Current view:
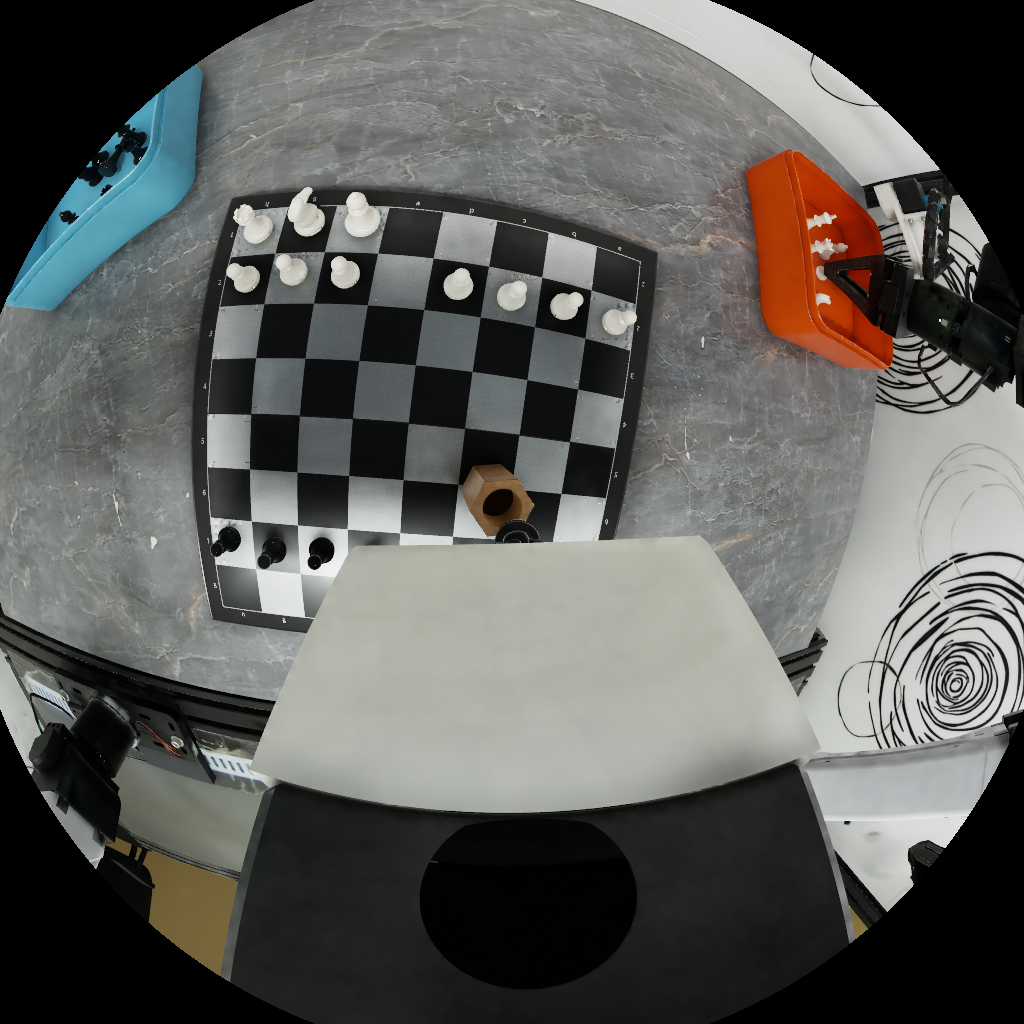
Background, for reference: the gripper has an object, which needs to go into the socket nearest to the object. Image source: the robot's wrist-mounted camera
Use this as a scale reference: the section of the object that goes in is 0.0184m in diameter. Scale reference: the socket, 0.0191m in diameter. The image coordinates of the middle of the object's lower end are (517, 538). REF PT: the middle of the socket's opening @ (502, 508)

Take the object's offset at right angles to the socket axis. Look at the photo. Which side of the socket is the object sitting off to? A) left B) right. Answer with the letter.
B
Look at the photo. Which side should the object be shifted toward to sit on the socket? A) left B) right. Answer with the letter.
A
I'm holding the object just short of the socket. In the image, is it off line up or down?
down
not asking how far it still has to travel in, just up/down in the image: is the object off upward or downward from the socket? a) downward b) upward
a
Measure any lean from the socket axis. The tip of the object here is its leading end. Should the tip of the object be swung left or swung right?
It should be swung left.
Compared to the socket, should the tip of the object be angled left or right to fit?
Left.
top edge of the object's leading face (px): (517, 518)
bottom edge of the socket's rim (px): (502, 527)
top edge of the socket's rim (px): (502, 488)
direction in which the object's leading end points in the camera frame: [-0.01, -0.37, 0.93]
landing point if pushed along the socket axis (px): (504, 519)
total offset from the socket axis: 6 mm
